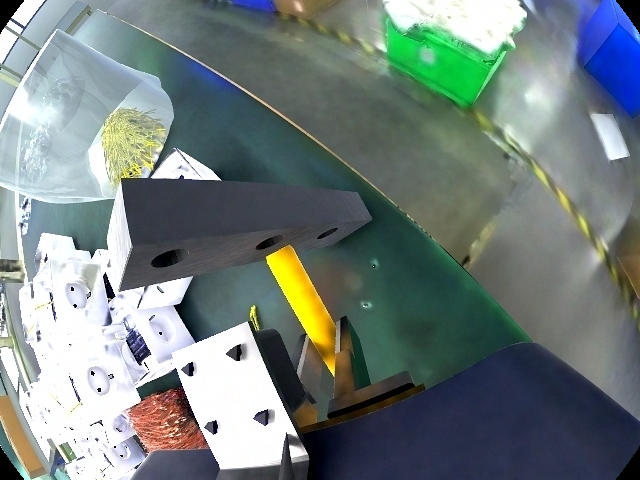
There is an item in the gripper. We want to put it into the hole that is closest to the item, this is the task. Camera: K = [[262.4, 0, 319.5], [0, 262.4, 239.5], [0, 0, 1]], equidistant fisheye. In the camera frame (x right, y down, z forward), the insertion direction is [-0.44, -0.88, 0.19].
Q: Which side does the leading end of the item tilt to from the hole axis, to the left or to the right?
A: left

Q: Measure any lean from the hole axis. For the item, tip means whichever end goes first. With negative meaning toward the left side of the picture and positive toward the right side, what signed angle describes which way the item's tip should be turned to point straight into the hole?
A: +3°

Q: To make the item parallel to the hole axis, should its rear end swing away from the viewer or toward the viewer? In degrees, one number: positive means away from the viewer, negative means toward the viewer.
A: -13

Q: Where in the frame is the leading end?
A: (277, 250)

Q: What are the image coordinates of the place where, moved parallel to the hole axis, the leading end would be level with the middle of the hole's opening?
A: (273, 241)

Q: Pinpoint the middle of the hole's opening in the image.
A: (269, 242)

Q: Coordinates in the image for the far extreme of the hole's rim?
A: (271, 246)

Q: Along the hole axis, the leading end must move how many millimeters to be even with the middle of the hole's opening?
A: 6.4 mm
